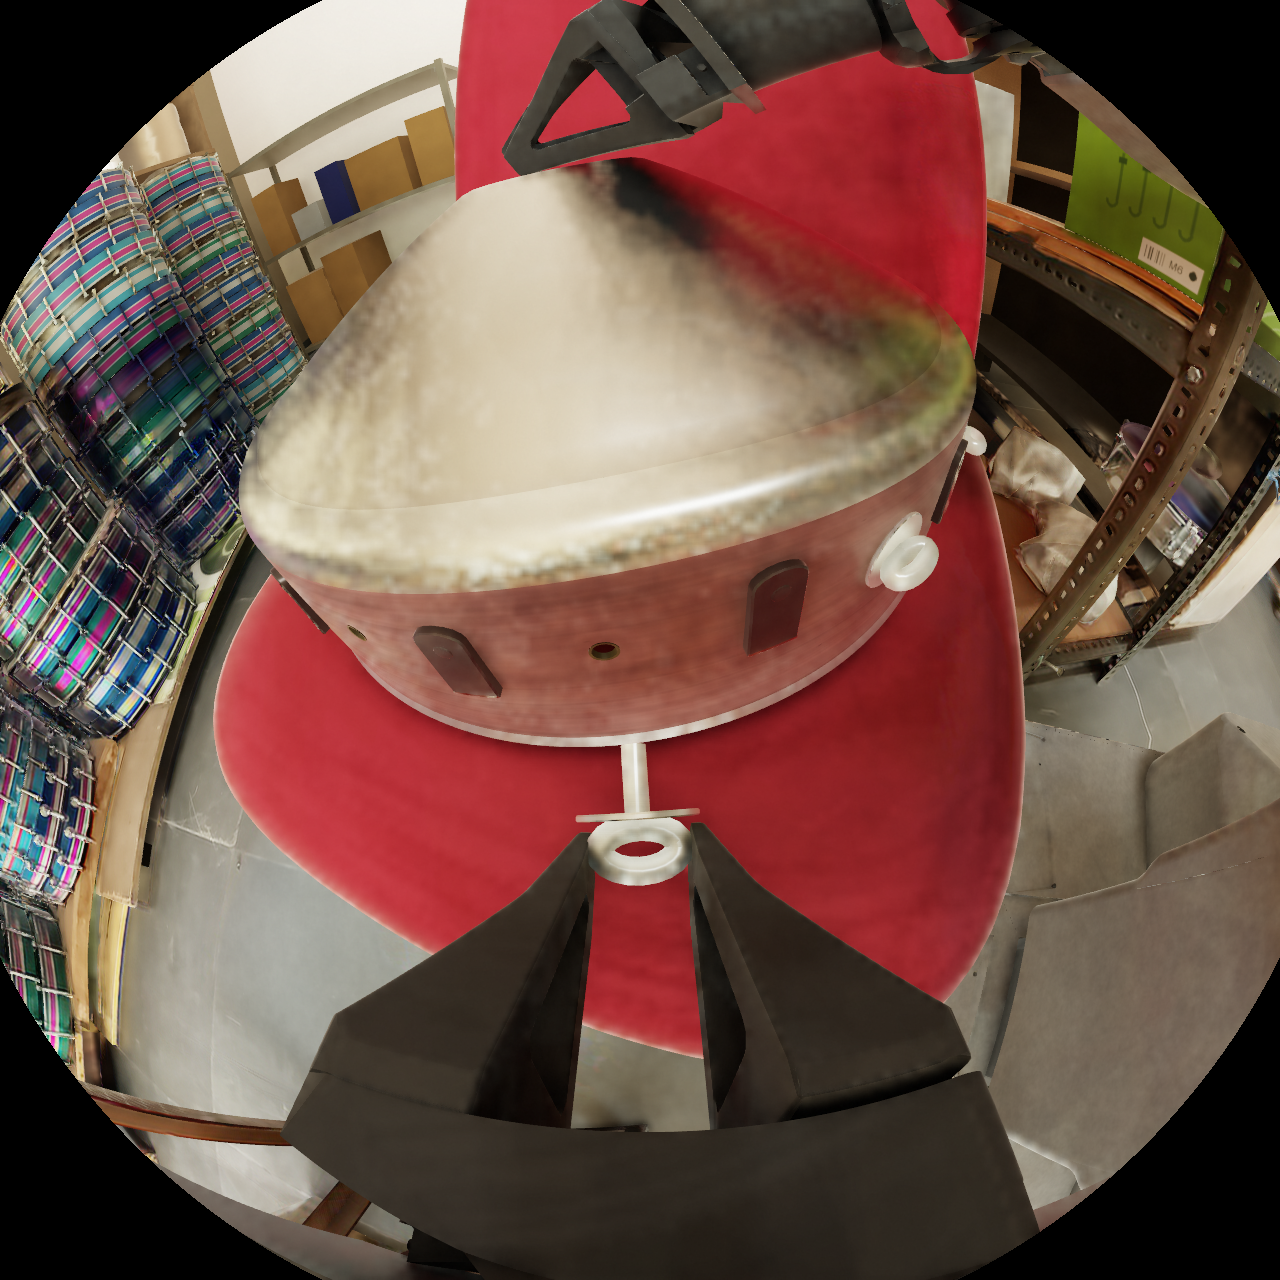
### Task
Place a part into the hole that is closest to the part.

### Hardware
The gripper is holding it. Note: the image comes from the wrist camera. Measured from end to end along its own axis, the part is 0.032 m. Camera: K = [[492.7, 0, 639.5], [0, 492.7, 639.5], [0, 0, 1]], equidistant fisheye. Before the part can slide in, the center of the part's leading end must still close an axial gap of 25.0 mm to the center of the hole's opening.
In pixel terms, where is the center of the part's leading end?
(633, 745)
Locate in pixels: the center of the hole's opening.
(604, 652)
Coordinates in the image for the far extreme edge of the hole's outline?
(605, 659)
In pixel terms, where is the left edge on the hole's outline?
(591, 653)
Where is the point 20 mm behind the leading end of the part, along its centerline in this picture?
(638, 833)
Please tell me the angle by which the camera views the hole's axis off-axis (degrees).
57
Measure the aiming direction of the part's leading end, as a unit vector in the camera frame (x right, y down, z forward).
[-0.06, -0.94, 0.34]
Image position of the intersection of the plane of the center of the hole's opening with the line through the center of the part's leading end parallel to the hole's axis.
(625, 652)
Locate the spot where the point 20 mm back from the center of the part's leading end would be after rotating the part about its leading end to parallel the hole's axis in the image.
(640, 831)
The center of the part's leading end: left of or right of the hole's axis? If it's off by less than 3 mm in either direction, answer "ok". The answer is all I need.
Right
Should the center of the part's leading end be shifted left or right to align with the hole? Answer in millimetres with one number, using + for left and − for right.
5
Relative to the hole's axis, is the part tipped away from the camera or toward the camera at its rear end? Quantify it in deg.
14° away
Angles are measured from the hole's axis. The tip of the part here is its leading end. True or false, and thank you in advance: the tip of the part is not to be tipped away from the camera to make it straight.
False
